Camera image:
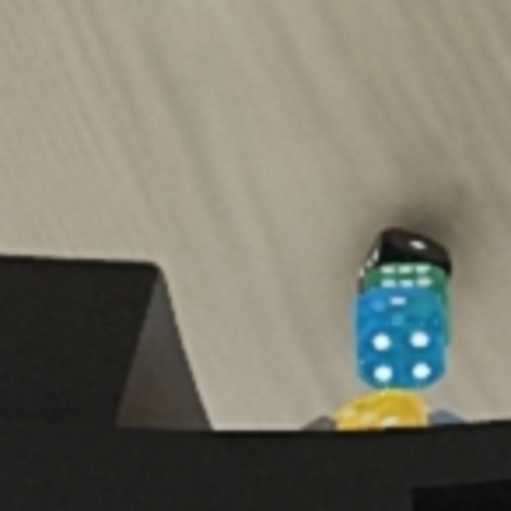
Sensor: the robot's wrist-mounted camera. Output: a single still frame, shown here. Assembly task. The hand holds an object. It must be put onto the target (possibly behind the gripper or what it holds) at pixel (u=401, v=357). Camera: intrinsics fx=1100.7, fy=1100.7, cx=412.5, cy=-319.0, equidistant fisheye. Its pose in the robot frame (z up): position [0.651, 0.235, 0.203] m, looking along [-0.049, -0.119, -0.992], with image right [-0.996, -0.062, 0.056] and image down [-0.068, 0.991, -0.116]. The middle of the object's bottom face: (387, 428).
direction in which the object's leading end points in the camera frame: [-0.06, 0.11, 0.99]
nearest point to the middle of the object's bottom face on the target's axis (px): (406, 405)
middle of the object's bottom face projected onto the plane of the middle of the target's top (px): (383, 378)
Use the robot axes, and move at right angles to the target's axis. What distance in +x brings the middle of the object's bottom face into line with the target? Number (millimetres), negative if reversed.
-2.6
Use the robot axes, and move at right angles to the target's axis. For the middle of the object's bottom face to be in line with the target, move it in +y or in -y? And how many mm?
4.2 mm -y
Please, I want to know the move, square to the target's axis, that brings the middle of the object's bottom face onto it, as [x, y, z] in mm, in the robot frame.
[-2.6, -4.2, 0.0]
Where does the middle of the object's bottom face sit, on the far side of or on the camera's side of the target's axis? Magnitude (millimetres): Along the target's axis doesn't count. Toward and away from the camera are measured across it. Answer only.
3.9 mm to the far side
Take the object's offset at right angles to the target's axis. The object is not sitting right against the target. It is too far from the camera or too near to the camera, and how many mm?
Too far from the camera, by 3.9 mm.
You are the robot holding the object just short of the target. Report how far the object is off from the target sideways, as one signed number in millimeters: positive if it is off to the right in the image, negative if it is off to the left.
-3.1 mm
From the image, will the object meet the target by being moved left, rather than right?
No
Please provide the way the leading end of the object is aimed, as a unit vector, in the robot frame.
[0.01, -0.01, -1.00]
